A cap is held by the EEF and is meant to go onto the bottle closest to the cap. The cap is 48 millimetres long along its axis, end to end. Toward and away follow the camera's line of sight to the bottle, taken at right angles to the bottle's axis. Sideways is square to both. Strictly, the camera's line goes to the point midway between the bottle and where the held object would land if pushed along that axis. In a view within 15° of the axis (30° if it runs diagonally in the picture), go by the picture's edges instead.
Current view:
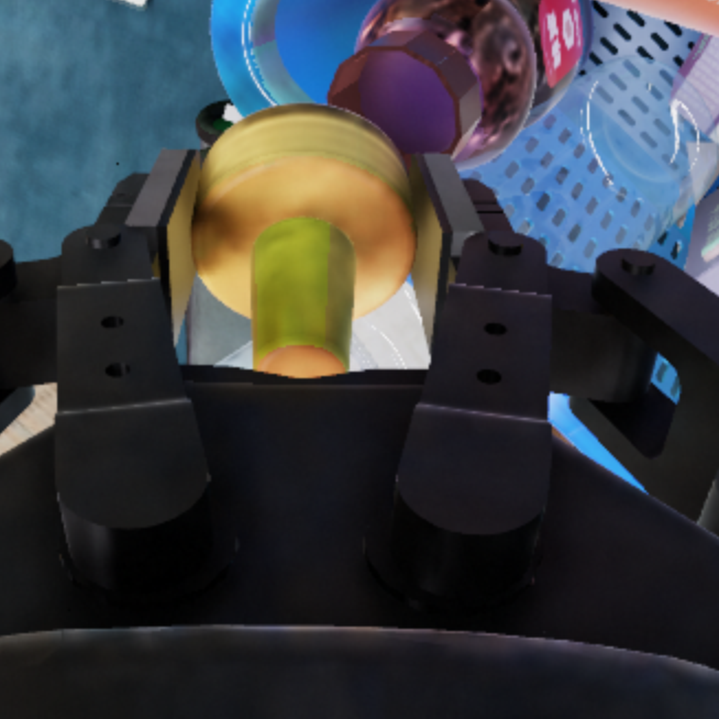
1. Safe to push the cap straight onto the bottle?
Not yet. Tilt the cap's back end 27° up in the image and 12° away from the camera, pivoting on its leading end. Then push it straight on.
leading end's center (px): (304, 189)
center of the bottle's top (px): (391, 115)
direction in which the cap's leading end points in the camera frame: [0.01, -0.55, 0.83]
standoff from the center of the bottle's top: 43.4 mm
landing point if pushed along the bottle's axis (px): (391, 117)
